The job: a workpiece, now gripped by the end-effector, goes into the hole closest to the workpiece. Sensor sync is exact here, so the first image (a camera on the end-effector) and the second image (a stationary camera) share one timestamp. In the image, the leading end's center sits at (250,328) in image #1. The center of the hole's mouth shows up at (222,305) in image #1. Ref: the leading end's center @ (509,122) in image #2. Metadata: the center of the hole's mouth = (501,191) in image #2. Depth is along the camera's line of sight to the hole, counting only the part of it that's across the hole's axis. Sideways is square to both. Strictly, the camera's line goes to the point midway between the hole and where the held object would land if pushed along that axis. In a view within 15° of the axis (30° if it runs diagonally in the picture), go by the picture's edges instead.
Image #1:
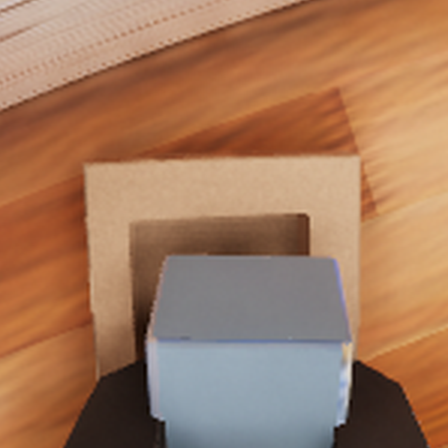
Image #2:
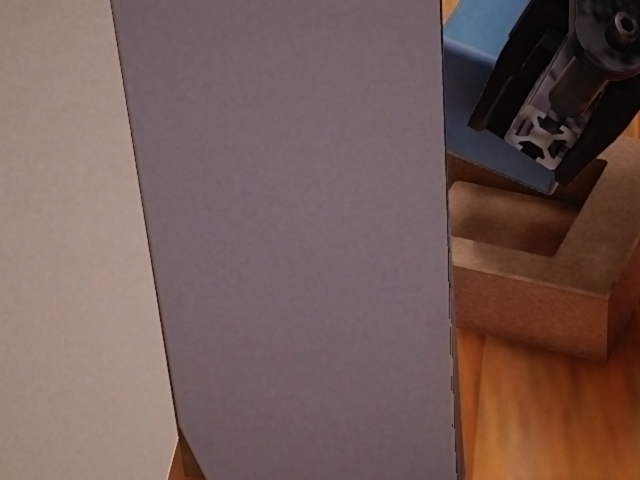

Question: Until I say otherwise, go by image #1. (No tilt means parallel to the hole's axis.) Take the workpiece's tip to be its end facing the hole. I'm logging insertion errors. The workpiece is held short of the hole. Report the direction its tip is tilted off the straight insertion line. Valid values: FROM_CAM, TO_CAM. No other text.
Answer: TO_CAM
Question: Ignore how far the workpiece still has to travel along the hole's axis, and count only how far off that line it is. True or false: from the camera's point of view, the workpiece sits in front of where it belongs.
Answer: False
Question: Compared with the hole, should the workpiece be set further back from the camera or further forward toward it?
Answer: Further forward
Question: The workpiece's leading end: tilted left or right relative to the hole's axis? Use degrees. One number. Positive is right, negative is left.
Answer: +14
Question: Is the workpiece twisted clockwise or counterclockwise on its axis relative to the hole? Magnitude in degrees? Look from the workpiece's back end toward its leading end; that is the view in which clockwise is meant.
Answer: clockwise, 1°
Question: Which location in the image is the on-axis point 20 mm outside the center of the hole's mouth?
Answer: (236,332)
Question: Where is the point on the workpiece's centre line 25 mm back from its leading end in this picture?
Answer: (249,410)
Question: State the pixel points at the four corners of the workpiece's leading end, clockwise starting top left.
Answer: (164,252), (338,255), (328,397), (171,396)
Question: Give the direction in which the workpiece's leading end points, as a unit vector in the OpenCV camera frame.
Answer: [-0.05, -0.50, 0.87]
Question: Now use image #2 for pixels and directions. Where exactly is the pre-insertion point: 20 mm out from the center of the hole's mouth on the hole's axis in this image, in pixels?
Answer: (499,109)
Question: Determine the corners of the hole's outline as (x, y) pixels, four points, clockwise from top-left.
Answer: (454,130), (609,160), (553,258), (389,222)
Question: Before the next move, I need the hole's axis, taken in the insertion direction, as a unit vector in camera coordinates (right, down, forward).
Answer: [0.07, 0.79, 0.60]
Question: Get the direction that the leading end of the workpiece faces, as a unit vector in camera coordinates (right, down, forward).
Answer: [-0.09, 0.62, 0.78]
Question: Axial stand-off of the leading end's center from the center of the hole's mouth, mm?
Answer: 15 mm
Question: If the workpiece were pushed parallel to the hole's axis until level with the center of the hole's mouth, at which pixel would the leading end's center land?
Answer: (510,183)
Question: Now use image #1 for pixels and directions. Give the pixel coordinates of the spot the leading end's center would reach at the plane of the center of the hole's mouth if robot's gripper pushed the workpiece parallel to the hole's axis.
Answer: (239,308)
